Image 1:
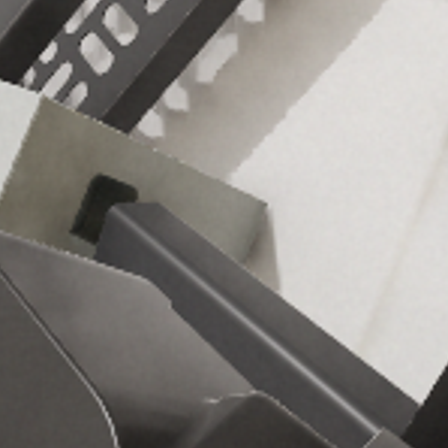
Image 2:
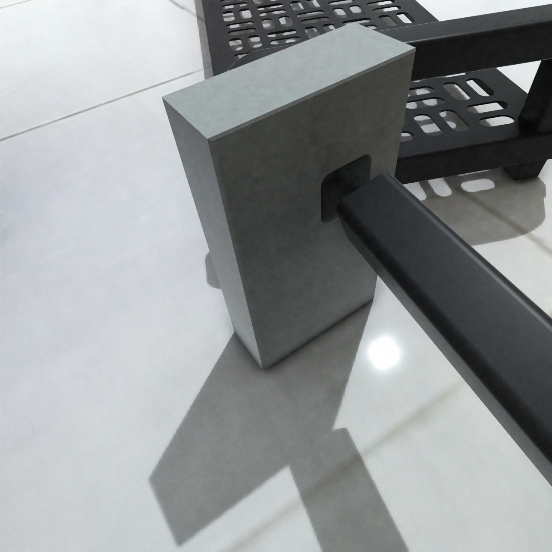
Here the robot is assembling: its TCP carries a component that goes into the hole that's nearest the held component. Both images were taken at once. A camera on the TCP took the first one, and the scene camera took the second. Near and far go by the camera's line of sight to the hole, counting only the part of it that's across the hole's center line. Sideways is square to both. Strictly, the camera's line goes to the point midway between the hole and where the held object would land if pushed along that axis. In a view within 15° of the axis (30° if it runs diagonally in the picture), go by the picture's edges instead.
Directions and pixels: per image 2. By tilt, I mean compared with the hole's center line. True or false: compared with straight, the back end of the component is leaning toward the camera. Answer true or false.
true
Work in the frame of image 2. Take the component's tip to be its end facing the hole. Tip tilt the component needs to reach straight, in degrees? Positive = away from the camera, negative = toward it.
-9.6°
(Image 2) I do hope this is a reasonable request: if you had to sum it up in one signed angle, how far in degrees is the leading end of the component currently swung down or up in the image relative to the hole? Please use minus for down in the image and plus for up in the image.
+6.7°
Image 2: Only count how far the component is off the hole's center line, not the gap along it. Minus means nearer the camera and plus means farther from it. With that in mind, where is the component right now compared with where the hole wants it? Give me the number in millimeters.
-3.3 mm
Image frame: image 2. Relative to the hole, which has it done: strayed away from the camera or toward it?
toward
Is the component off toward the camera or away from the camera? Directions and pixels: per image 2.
toward the camera
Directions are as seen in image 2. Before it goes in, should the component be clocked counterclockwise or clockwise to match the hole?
clockwise
